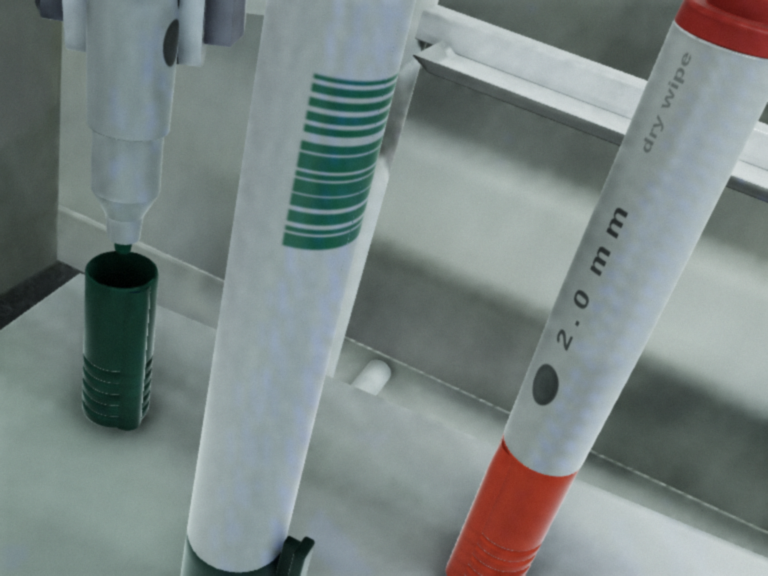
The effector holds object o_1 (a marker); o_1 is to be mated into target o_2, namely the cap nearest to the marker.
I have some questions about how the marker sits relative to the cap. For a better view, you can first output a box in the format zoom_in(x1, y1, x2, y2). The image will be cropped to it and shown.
zoom_in(60, 130, 260, 330)
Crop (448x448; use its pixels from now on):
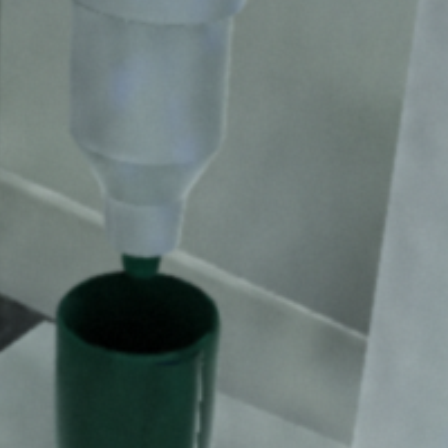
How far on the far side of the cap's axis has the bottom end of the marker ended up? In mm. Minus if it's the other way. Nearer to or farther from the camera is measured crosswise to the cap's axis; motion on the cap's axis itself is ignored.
-0.5
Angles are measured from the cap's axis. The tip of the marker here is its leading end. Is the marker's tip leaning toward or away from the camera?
It's leaning toward the camera.
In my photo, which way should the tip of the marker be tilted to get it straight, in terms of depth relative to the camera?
Away from the camera
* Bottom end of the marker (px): (140,276)
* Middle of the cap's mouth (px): (140,313)
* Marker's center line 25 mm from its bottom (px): (153,43)
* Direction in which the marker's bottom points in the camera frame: [-0.20, 0.84, 0.50]
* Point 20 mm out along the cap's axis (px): (153,142)
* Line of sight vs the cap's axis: 55°
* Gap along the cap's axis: 4.9 mm
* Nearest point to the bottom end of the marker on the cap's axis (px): (143,273)
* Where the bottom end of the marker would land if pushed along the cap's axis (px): (137,316)
